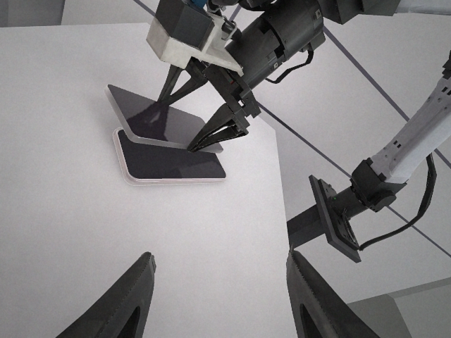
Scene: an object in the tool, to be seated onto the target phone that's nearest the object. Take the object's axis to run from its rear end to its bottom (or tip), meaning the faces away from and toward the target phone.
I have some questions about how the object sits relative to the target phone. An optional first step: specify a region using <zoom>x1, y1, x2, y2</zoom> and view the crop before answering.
<zoom>40, 0, 300, 260</zoom>
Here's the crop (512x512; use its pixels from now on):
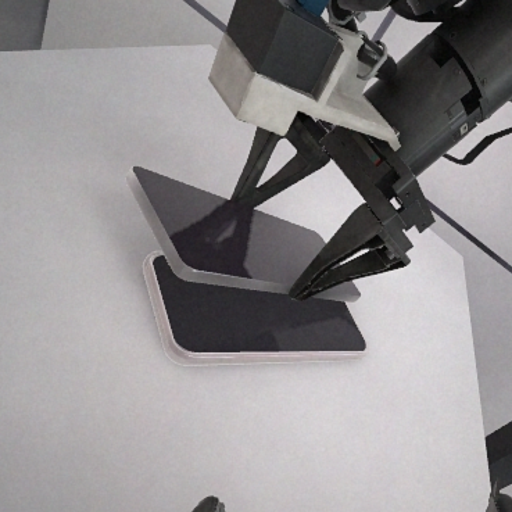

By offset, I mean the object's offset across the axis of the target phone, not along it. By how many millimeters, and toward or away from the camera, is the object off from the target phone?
20.2 mm away from the camera.

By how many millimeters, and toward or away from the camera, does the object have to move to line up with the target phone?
20.2 mm toward the camera.

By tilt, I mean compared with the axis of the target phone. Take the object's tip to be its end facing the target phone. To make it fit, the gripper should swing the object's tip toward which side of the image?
Right

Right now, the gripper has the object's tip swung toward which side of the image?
Left

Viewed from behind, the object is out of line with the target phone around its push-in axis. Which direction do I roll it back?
Clockwise

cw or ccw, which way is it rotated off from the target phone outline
ccw

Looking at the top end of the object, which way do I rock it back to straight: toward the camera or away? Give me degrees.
Toward the camera, 8°

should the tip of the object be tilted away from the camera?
yes

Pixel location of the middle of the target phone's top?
(275, 308)

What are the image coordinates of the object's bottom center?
(264, 253)

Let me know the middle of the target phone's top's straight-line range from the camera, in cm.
28.3 cm

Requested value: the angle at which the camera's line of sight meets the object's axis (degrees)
65°

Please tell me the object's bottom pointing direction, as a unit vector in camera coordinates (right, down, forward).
[-0.69, 0.61, 0.39]

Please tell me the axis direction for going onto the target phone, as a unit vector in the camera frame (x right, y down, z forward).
[-0.60, 0.60, 0.53]

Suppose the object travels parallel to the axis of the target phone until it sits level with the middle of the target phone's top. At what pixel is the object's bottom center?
(252, 271)
